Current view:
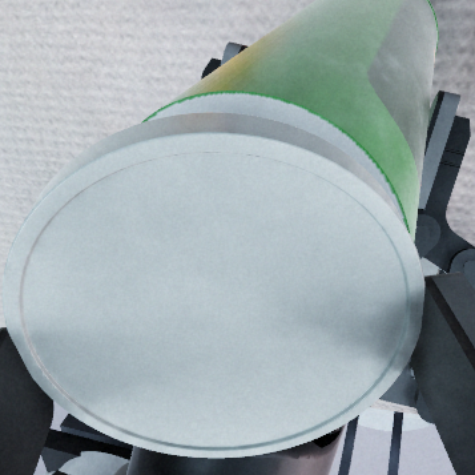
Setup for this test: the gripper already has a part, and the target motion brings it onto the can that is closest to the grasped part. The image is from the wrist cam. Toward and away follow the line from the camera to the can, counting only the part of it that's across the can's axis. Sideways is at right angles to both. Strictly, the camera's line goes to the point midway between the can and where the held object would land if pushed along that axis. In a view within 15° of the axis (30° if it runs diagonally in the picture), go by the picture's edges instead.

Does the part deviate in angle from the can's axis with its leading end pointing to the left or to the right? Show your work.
Leading end at (217, 303)
10 mm back along its center line: (217, 341)
If it were straight, that would be at (197, 339)
The difference has a component of 18.0 px to the right
At about 6.08 px/mm, that's 18.0 / 6.08 = 3.0 mm
Its tail end leans asin(3.0 / 10) = 17° that way, so its leading end points to the left
Answer: left
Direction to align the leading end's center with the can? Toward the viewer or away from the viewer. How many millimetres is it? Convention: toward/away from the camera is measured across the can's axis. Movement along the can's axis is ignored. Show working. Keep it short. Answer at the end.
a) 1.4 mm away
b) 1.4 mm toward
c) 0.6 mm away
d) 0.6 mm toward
Leading end at (217, 303), can at (245, 254)
Gap along the axis ≈ 18.9 mm
Pushed straight on, it lands at (248, 249)
Its miss has a component of 5.4 px toward the viewer
Scale that way ≈ 3.91 px/mm
Offset = 5.4 / 3.91 = 1.4 mm
Answer: a
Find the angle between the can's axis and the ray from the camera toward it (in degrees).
36
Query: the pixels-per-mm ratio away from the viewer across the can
3.9
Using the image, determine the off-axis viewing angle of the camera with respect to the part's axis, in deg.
39
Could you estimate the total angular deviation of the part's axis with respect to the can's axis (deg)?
19
